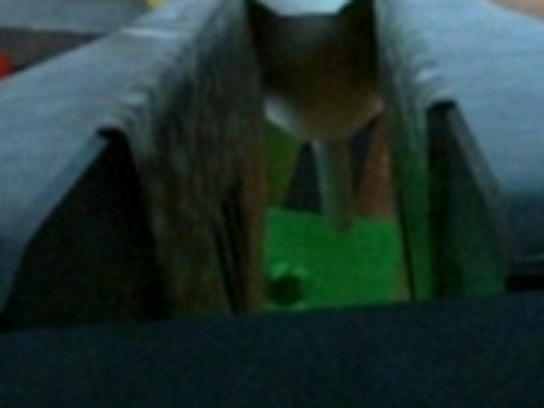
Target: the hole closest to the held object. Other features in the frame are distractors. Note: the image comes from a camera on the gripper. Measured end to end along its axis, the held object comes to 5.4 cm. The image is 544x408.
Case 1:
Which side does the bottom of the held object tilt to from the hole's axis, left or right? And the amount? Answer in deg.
Left, 1°

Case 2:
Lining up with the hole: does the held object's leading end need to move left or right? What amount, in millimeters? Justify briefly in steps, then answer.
Bottom at (342,233), hole at (284,286)
Gap along the axis ≈ 4.5 mm
Pushed straight in, it lands at (345,252)
Its miss has a component of 66.9 px right
Scale that way ≈ 6.74 px/mm
Offset = 66.9 / 6.74 = 9.9 mm
Final answer: Left, 9.9 mm

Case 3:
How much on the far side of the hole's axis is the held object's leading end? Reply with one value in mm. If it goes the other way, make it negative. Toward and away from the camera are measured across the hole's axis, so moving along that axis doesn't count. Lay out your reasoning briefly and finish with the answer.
Bottom at (342,233), hole at (284,286)
Gap along the axis ≈ 4.5 mm
Pushed straight in, it lands at (345,252)
Its miss has a component of 19.9 px farther from the camera
Scale that way ≈ 5.47 px/mm
Offset = 19.9 / 5.47 = 3.6 mm
Final answer: 3.6

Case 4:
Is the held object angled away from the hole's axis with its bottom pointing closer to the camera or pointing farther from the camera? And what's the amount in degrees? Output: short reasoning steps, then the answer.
If it were straight, the held object would be seen about 38° from end-on
It's seen about 32° from end-on
Its rear end leans 38 - 32 = 6° closer to the camera, so its bottom points farther from the camera
Final answer: Farther, 6°

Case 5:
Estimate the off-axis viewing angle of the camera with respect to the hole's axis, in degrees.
36°

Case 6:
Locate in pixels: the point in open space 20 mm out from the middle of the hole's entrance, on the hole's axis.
(262,199)
